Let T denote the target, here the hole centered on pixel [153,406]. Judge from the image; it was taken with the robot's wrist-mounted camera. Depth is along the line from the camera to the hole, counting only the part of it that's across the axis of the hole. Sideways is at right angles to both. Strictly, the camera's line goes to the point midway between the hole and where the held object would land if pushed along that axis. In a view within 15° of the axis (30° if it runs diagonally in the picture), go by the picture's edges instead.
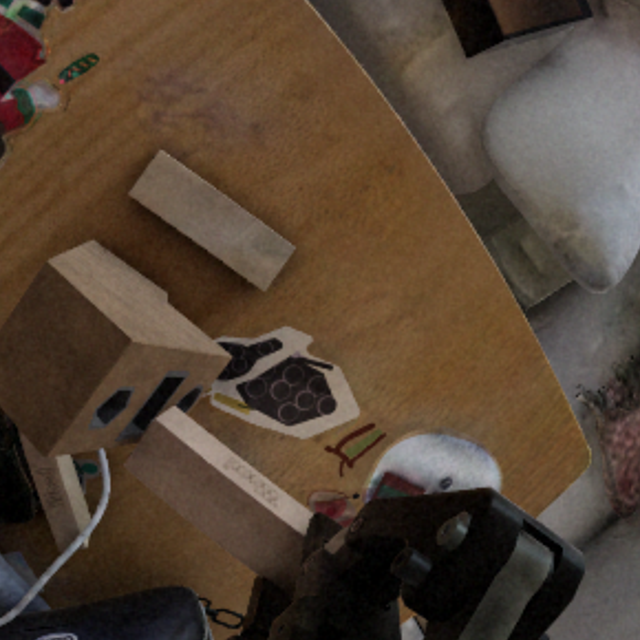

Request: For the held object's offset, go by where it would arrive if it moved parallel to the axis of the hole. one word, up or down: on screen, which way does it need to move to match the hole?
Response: up
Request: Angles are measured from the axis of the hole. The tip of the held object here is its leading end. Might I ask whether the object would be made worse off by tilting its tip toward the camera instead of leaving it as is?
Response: Yes
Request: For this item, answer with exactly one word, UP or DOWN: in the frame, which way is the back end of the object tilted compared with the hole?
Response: UP
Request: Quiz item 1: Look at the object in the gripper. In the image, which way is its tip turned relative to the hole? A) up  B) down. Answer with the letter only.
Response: B
